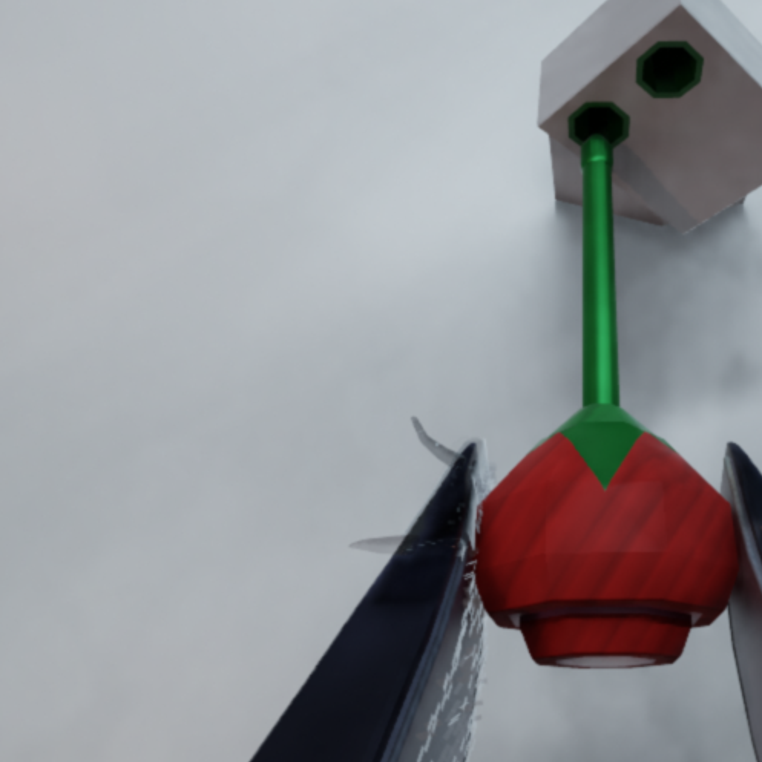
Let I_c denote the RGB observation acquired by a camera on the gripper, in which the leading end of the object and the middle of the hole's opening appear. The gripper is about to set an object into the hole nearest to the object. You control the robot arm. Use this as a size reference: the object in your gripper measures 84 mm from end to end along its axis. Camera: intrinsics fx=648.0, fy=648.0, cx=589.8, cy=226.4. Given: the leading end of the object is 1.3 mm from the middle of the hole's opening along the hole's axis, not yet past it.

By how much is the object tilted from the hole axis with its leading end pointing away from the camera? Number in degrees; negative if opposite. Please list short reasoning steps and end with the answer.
Leading end at [596, 138]
50 mm back along its center line: [600, 379]
If it were straight, that would be at [602, 365]
The difference has a component of 14.6 px away from the camera
At about 3.66 px/mm, that's 14.6 / 3.66 = 4.0 mm
Its back end leans asin(4.0 / 50) = 5° that way, so its leading end points toward the camera
=> -5

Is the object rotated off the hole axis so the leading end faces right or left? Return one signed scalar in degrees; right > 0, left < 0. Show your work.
Leading end at [596, 138]
50 mm back along its center line: [600, 379]
If it were straight, that would be at [602, 365]
The difference has a component of 2.9 px left
At about 7.04 px/mm, that's 2.9 / 7.04 = 0.4 mm
Its back end leans asin(0.4 / 50) = 0° that way
=> 0

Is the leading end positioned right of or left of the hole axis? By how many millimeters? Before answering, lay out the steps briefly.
Leading end at [596, 138], hole at [598, 127]
Gap along the axis ≈ 1.3 mm
Pushed straight in, it lands at [596, 133]
Its miss has a component of 2.8 px left
Scale that way ≈ 5.19 px/mm
Offset = 2.8 / 5.19 = 0.5 mm
=> Left, 0.5 mm

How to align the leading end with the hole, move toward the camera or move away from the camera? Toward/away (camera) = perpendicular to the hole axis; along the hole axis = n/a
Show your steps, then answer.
Leading end at [596, 138], hole at [598, 127]
Gap along the axis ≈ 1.3 mm
Pushed straight in, it lands at [596, 133]
Its miss has a component of 6.7 px away from the camera
Scale that way ≈ 4.11 px/mm
Offset = 6.7 / 4.11 = 1.6 mm
=> Toward

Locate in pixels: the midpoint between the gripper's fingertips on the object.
[602, 479]

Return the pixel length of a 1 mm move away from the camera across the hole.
4.1

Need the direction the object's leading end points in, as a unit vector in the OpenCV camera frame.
[-0.01, -0.78, 0.62]
